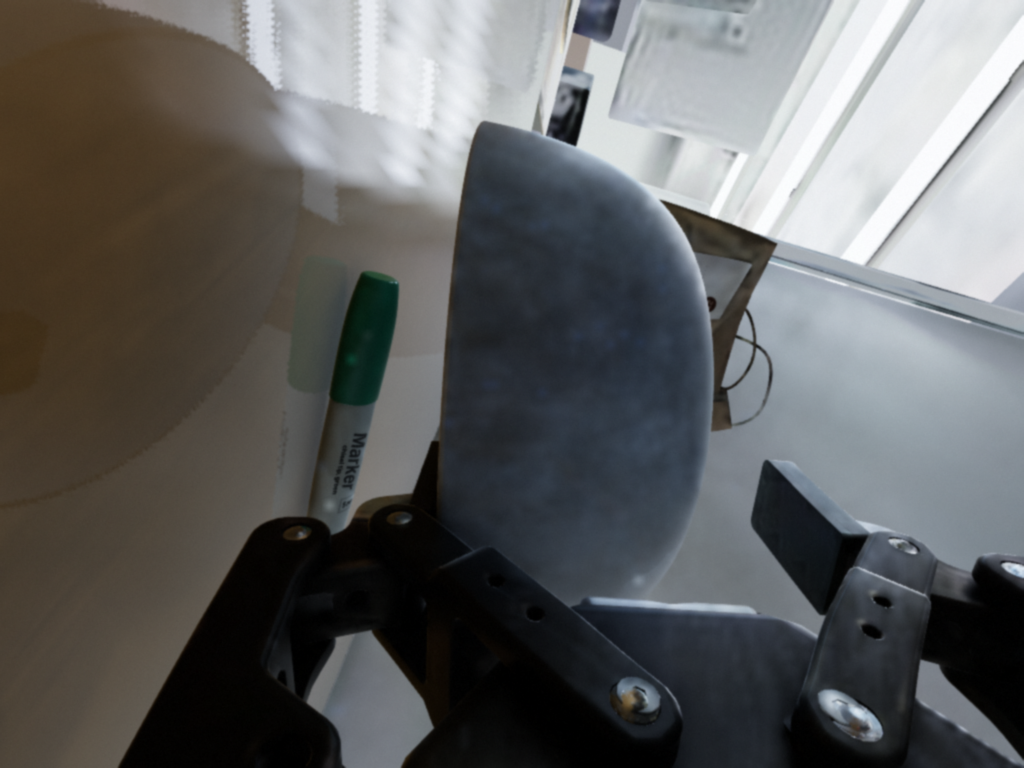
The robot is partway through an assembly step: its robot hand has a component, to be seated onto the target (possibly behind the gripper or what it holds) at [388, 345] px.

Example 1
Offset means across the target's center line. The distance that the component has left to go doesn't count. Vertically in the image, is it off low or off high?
Low
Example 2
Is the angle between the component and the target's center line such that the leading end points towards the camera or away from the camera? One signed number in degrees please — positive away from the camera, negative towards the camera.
0
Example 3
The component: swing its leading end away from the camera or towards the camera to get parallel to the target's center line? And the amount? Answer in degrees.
0°
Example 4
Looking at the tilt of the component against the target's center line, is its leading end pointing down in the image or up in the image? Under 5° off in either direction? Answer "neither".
down
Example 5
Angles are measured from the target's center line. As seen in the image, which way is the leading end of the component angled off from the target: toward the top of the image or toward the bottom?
bottom
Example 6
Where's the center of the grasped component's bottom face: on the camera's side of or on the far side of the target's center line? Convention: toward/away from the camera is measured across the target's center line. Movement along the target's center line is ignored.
camera's side
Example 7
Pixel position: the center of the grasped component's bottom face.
[471, 391]
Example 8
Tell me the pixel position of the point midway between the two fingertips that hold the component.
[601, 464]
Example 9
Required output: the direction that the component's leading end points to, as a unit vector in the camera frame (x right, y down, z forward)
[-1.00, -0.07, 0.00]
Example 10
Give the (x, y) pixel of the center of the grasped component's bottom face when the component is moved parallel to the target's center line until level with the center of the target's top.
[364, 359]
